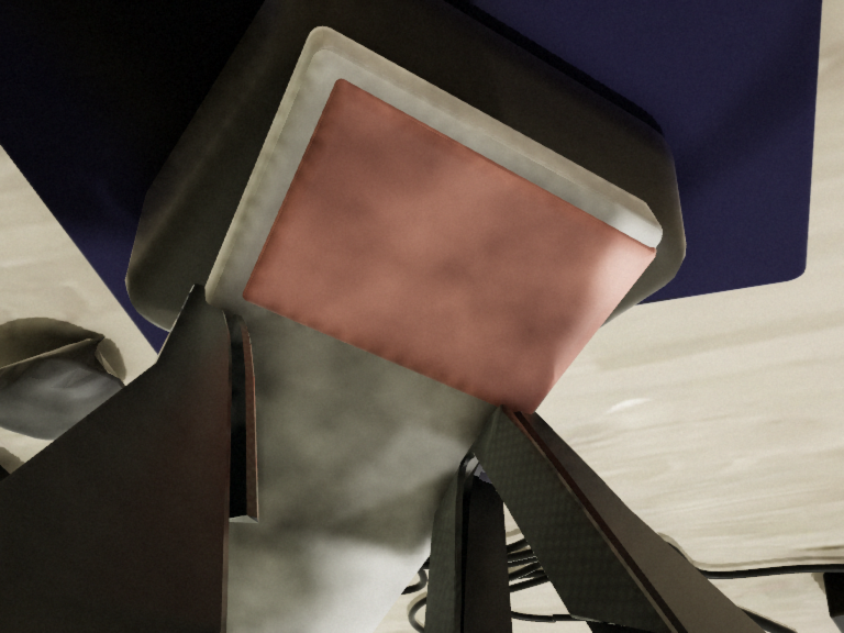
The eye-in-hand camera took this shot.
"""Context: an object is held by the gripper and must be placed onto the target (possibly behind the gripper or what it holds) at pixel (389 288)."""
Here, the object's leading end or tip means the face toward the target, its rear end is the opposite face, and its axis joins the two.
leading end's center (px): (347, 397)
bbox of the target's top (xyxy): [112, 46, 709, 436]
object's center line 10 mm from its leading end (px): (349, 440)
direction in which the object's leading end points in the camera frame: [-0.10, -0.54, 0.84]
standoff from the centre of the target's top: 37.7 mm
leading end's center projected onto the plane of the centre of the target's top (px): (371, 203)
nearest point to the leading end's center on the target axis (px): (371, 471)

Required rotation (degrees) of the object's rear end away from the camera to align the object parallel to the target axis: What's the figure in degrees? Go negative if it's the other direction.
23

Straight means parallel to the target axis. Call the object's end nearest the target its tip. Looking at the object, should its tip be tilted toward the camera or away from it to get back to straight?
toward

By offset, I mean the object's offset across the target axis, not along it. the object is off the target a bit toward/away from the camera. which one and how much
toward, 23.7 mm

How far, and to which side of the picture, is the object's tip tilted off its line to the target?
7° to the left

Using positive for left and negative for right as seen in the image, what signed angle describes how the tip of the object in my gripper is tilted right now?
7°
